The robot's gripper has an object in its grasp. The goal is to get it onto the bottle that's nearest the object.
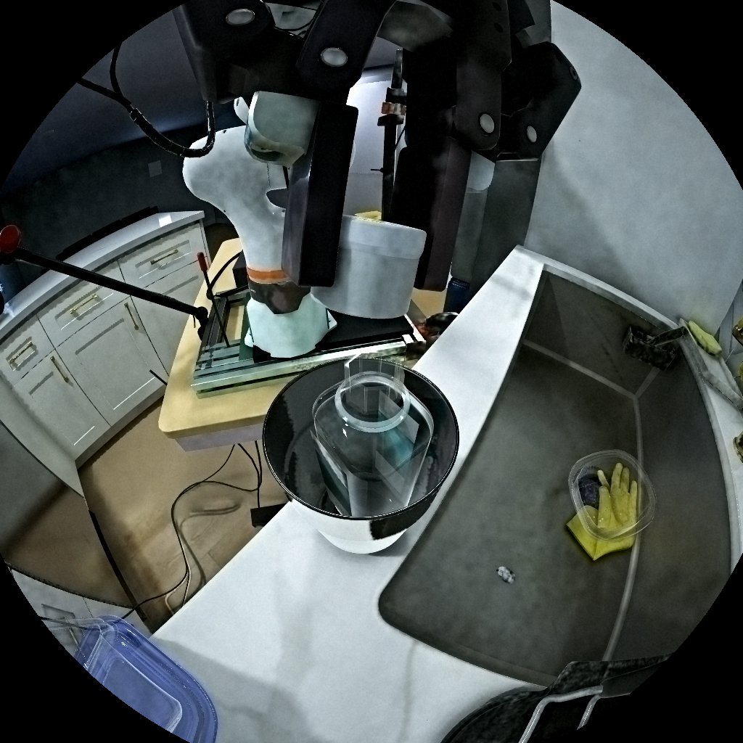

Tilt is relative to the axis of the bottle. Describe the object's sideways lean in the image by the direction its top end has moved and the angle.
Right, 9°

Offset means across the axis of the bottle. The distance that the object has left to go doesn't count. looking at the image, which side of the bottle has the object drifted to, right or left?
left

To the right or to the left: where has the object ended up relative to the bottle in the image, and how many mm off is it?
To the left, 4.0 mm

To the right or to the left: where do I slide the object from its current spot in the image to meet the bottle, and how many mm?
To the right, 4.0 mm

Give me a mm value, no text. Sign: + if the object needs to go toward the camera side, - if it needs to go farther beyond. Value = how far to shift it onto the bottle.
-1.6

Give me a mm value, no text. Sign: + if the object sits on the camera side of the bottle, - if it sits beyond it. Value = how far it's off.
1.6

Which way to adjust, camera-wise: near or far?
Far.

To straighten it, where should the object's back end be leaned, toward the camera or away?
It should be leaned toward the camera.

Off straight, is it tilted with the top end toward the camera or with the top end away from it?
Top away
